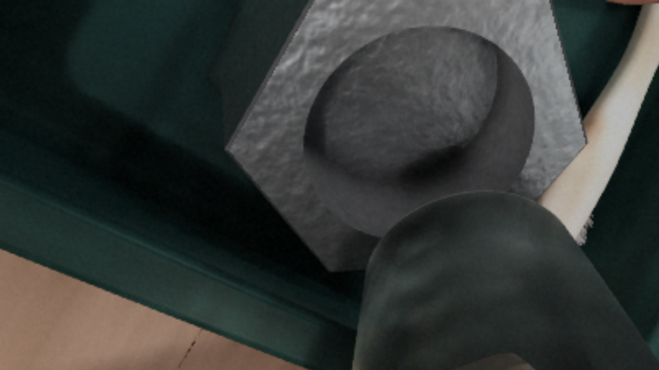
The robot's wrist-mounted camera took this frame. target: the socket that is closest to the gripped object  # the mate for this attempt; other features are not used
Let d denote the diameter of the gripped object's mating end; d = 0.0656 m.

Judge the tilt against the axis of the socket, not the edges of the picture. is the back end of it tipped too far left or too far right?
left

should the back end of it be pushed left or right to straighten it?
right

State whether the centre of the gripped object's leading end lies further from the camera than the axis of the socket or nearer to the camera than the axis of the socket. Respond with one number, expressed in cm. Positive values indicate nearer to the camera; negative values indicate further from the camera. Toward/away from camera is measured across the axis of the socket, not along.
-1.9

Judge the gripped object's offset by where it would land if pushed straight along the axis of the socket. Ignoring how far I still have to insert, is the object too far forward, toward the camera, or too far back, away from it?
It's too far back.
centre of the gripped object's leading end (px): [469, 270]
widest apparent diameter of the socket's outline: 239 px
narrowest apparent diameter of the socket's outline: 205 px
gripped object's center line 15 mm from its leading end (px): [479, 312]
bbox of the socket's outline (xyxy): [303, 26, 534, 239]
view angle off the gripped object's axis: 46.3 degrees
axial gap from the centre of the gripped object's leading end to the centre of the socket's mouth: 3.2 cm
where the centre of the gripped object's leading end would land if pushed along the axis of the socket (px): [438, 198]
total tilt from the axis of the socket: 7.3 degrees
